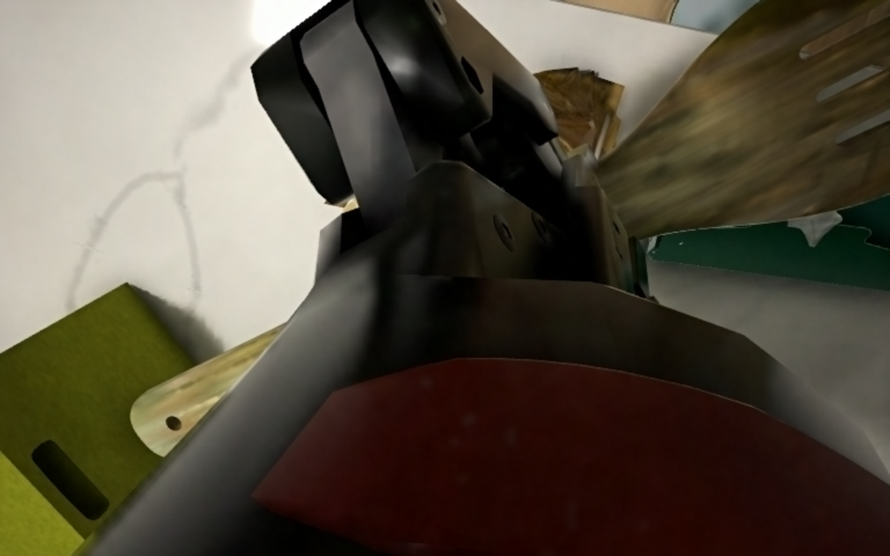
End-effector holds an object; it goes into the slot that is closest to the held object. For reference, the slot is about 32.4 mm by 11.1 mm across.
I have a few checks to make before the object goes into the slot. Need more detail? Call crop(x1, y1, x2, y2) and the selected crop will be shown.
crop(0, 286, 270, 556)
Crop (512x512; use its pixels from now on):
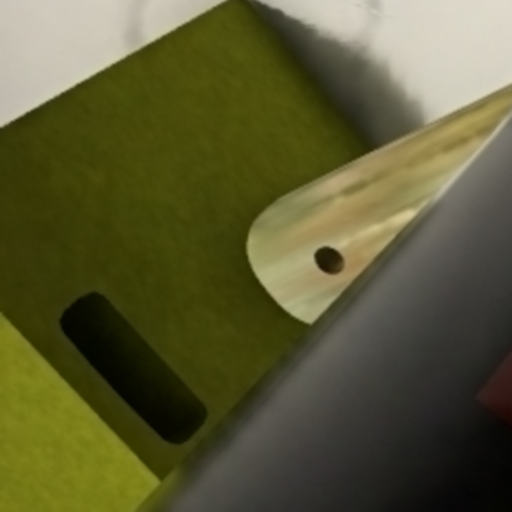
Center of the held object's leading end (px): (273, 283)
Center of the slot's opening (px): (134, 369)
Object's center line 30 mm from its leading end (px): (385, 227)
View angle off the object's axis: 44 deg
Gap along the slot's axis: 15.6 mm
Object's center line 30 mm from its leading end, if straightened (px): (380, 215)
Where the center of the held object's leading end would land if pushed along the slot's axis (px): (220, 317)
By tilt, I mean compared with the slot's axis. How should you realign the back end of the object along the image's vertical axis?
Tilt it up
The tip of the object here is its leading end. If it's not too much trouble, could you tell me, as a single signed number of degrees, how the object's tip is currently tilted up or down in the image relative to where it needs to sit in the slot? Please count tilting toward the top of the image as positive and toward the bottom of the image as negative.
+5°
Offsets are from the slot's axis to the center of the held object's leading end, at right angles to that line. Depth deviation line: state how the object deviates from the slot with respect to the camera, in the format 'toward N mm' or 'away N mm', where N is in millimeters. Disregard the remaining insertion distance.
away 21.6 mm
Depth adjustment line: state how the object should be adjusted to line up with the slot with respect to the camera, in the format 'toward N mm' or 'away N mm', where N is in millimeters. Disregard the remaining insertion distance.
toward 21.6 mm
